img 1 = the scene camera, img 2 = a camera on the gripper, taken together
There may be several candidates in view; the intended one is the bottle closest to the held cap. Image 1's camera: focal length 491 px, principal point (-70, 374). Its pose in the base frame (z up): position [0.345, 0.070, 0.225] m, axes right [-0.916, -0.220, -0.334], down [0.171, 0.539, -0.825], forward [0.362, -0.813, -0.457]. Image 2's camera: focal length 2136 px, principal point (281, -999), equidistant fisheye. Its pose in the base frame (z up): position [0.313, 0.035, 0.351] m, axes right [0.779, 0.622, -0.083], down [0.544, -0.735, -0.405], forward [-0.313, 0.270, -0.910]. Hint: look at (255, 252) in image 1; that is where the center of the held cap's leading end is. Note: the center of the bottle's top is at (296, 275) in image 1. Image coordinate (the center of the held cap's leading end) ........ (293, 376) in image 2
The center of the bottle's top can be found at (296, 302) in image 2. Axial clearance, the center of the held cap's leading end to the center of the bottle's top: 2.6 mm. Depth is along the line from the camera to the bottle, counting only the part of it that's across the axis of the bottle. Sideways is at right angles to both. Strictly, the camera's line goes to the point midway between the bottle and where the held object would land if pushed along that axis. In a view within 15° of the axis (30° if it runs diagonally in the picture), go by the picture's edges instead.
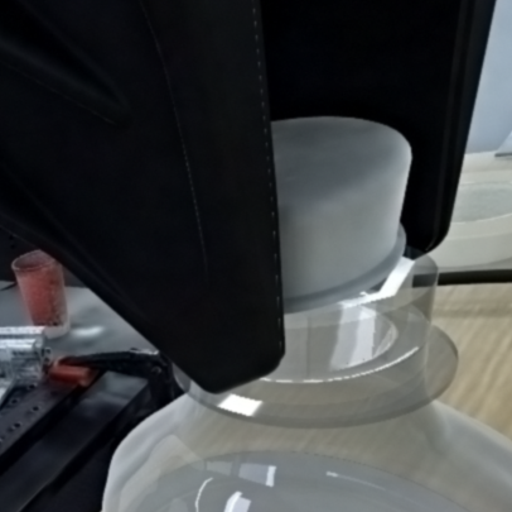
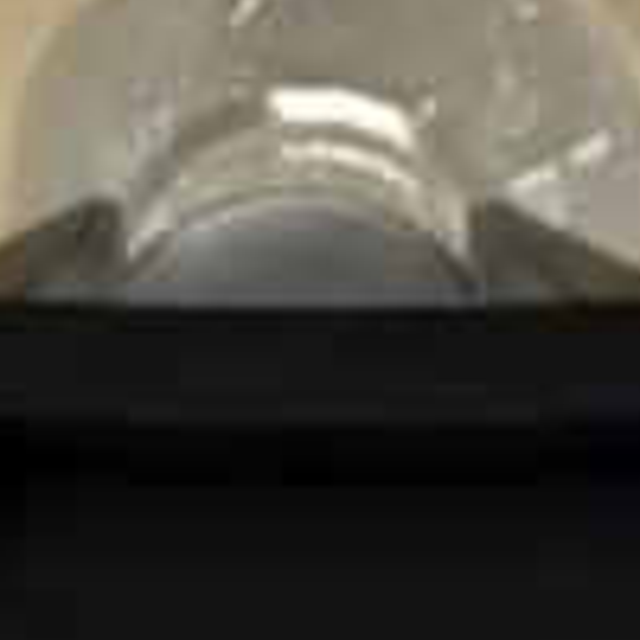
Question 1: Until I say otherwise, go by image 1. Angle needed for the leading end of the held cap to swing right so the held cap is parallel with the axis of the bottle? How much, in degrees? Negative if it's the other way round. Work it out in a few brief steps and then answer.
Leading end at (255, 252)
10 mm back along its center line: (259, 179)
If it were straight, that would be at (253, 176)
The difference has a component of 6.7 px right
At about 9.97 px/mm, that's 6.7 / 9.97 = 0.7 mm
Its tail end leans asin(0.7 / 10) = 4° that way, so its leading end points left
So: 4

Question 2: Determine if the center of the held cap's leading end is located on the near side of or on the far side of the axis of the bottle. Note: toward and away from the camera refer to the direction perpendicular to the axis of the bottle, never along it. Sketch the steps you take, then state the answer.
Leading end at (255, 252), bottle at (296, 275)
Gap along the axis ≈ 2.6 mm
Pushed straight on, it lands at (256, 270)
Its miss has a component of 9.8 px to the far side
Scale that way ≈ 3.26 px/mm
Offset = 9.8 / 3.26 = 3.0 mm
So: far side

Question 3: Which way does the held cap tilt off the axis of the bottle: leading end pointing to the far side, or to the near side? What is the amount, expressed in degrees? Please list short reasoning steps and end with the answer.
If it were straight, the held cap would be seen about 67° from end-on
It's seen about 59° from end-on
Its tail end leans 67 - 59 = 8° to the near side, so its leading end points to the far side
So: far side, 8 degrees

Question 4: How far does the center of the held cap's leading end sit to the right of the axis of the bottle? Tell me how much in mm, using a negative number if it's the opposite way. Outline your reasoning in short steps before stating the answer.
Leading end at (255, 252), bottle at (296, 275)
Gap along the axis ≈ 2.6 mm
Pushed straight on, it lands at (256, 270)
Its miss has a component of 40.0 px left
Scale that way ≈ 9.37 px/mm
Offset = 40.0 / 9.37 = 4.3 mm
So: -4.3
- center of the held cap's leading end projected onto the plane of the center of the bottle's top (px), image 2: (296, 369)
